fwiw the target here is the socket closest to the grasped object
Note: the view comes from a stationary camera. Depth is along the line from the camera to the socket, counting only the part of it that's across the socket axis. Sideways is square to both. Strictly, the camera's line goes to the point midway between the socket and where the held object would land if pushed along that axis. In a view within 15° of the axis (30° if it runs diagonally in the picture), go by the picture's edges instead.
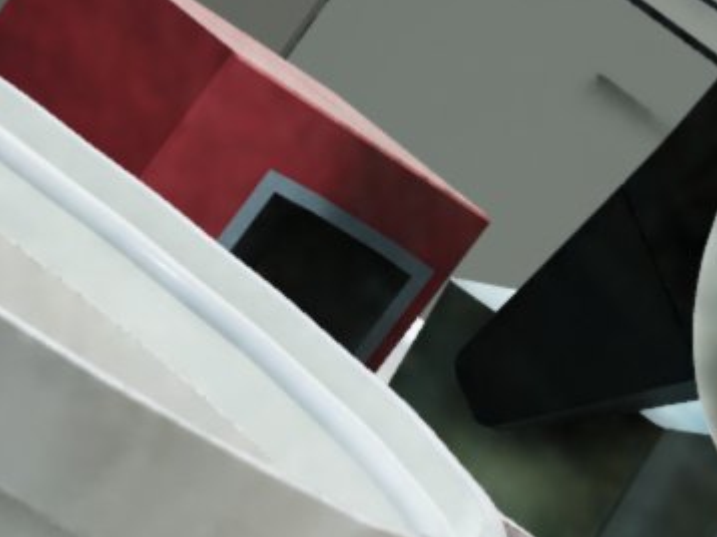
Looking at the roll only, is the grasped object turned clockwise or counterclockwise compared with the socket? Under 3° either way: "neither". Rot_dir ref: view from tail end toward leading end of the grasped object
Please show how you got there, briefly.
Across its leading end, its midline runs from (430, 423) to (510, 288)
Matched to the socket, that would run from (425, 422) to (515, 290)
So it's rolled about 9° counterclockwise
So: counterclockwise
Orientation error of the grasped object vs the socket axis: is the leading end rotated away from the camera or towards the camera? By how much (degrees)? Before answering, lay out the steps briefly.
Leading end at (470, 356)
30 mm back along its center line: (639, 476)
If it were straight, that would be at (620, 480)
The difference has a component of 13.6 px away from the camera
At about 3.78 px/mm, that's 13.6 / 3.78 = 3.6 mm
Its tail end leans asin(3.6 / 30) = 7° that way, so its leading end points towards the camera
So: towards, 7°
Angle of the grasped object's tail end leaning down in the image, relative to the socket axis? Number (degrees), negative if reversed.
-4
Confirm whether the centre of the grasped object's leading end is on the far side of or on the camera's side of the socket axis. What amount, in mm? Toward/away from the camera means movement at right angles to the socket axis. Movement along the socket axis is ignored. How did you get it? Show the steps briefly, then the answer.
Leading end at (470, 356), socket at (294, 301)
Gap along the axis ≈ 31.3 mm
Pushed straight in, it lands at (321, 233)
Its miss has a component of 23.2 px towards the camera
Scale that way ≈ 4.04 px/mm
Offset = 23.2 / 4.04 = 5.7 mm
So: camera's side, 5.7 mm
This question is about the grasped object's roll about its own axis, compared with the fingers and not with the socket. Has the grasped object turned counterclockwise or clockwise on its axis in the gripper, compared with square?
counterclockwise
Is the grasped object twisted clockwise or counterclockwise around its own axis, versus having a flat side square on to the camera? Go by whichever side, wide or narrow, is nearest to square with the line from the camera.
counterclockwise
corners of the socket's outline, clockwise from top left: (276, 189), (413, 273), (312, 407), (170, 329)
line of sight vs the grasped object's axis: 65°
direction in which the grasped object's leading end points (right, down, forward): [-0.71, -0.54, 0.46]
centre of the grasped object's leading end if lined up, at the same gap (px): (441, 425)
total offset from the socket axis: 11.1 mm
